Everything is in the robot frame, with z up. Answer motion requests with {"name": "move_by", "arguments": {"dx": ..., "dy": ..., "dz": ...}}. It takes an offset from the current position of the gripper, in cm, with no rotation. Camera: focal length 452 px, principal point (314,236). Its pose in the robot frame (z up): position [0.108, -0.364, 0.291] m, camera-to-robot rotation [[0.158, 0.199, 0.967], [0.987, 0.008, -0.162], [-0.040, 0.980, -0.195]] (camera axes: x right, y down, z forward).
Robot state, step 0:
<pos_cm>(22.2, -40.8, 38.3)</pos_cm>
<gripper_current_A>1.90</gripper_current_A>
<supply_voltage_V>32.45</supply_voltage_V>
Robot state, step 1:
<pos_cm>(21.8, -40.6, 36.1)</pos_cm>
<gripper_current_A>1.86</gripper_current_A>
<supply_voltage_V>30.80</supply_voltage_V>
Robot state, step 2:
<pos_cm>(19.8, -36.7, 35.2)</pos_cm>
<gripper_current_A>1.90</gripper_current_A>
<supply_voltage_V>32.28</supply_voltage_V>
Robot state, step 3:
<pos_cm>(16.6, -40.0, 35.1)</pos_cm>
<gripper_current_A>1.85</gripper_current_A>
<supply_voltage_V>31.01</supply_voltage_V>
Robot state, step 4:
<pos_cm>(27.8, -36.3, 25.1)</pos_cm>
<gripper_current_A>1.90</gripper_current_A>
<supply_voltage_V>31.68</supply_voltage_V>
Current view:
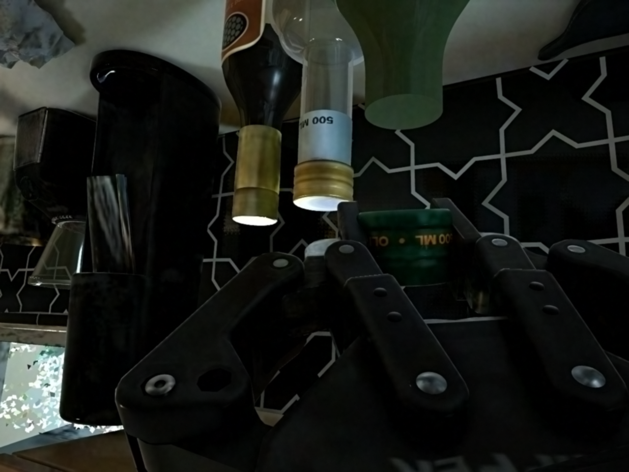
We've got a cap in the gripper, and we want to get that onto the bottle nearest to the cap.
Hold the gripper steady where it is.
{"name": "move_by", "arguments": {"dx": 0.0, "dy": 0.0, "dz": 0.0}}

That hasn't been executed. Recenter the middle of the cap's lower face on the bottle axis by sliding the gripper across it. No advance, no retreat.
{"name": "move_by", "arguments": {"dx": -0.8, "dy": 0.0, "dz": 0.0}}

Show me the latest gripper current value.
1.90 A
